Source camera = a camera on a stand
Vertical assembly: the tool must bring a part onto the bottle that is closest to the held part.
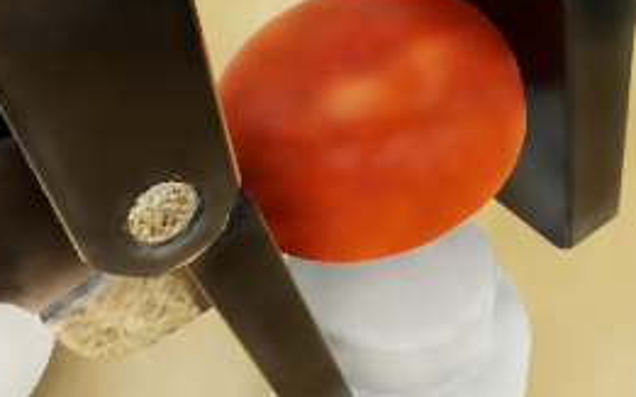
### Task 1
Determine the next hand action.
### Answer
Swing the part's back end 9 degrees right and 4 degrees farther from the camera, pivoting on its lower end. Shift the part 2.1 mm right and 4.7 mm closer to the camera. Then push it straight on.
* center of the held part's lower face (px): [360, 140]
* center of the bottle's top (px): [387, 260]
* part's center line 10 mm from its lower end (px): [338, 67]
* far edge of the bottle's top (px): [383, 185]
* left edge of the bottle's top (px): [285, 264]
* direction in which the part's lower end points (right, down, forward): [0.39, 0.56, 0.73]
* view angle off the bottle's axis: 38 degrees
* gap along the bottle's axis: 13.6 mm
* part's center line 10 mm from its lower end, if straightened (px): [355, 59]
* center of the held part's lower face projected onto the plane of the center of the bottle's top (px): [366, 228]
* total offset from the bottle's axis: 5.1 mm
